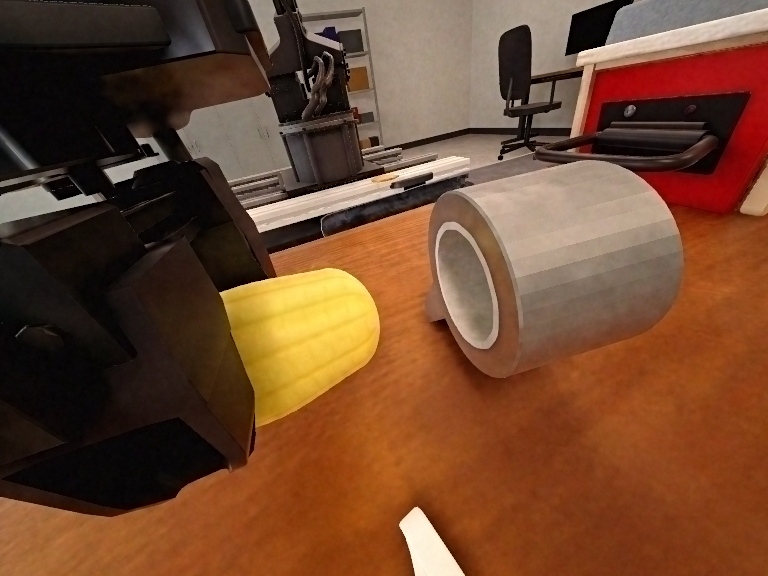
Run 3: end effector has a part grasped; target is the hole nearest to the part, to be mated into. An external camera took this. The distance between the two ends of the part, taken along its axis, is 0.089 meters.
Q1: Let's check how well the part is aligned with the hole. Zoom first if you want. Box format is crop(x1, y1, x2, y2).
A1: crop(180, 110, 530, 460)
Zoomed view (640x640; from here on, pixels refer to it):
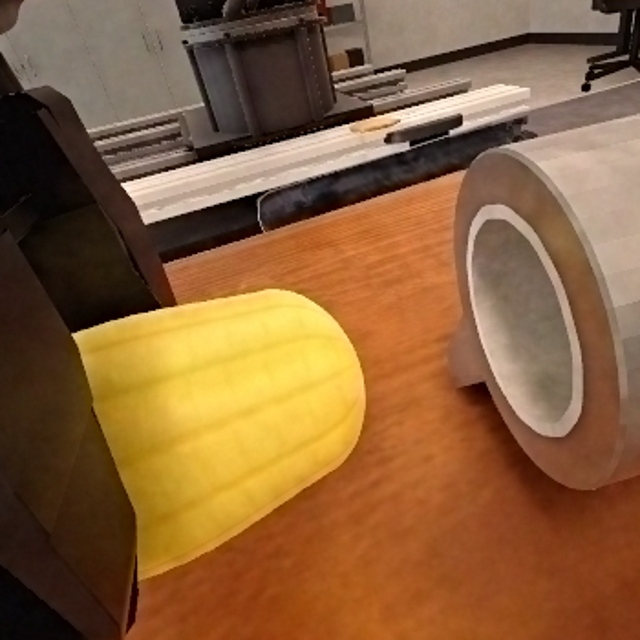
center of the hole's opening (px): (513, 321)
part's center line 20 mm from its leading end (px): (231, 407)
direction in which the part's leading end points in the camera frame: [0.92, -0.32, 0.21]
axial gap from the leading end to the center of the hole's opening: 26.2 mm
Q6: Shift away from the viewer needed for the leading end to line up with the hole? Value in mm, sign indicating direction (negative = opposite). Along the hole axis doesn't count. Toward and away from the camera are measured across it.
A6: 0.7
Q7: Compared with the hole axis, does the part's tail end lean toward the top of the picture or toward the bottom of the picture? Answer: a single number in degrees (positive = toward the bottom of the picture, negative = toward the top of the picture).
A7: 5
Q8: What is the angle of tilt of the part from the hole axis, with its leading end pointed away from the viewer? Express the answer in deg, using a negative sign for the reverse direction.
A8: 6
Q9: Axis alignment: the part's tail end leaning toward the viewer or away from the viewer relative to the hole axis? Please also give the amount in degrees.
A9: toward, 6 deg
